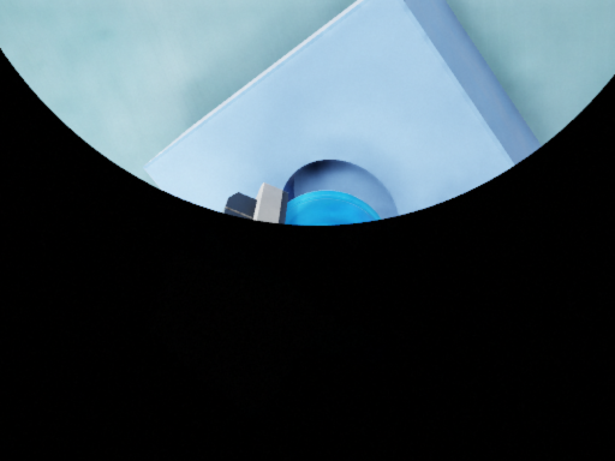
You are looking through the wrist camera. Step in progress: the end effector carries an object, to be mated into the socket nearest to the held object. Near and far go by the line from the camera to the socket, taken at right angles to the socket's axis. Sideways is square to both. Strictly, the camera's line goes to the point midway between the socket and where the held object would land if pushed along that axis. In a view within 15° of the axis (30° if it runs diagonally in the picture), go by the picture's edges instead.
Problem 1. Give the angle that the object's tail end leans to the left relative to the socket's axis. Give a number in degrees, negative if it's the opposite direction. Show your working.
Leading end at [327, 245]
10 mm back along its center line: [327, 265]
If it were straight, that would be at [315, 265]
The difference has a component of 10.1 px to the right
At about 3.98 px/mm, that's 10.1 / 3.98 = 2.5 mm
Its tail end leans asin(2.5 / 10) = 14° that way, so its leading end points to the left
=> -14
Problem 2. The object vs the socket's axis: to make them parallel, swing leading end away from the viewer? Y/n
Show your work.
Leading end at [327, 245]
10 mm back along its center line: [327, 265]
If it were straight, that would be at [315, 265]
The difference has a component of 5.5 px toward the viewer
At about 3.11 px/mm, that's 5.5 / 3.11 = 1.8 mm
Its tail end leans asin(1.8 / 10) = 10° that way, so its leading end points away from the viewer
=> No
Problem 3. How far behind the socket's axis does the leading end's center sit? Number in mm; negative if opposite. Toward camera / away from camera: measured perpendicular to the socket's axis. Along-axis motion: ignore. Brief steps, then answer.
Leading end at [327, 245], socket at [338, 216]
Gap along the axis ≈ 10.4 mm
Pushed straight in, it lands at [338, 225]
Its miss has a component of 8.0 px away from the viewer
Scale that way ≈ 3.0 px/mm
Offset = 8.0 / 3.0 = 2.7 mm
=> +2.7
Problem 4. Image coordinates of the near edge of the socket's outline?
[365, 169]
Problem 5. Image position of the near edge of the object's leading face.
[353, 193]
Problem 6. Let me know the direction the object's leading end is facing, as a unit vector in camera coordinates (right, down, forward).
[0.02, -0.48, 0.88]
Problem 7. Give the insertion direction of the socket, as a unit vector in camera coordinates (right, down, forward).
[0.32, -0.50, 0.80]
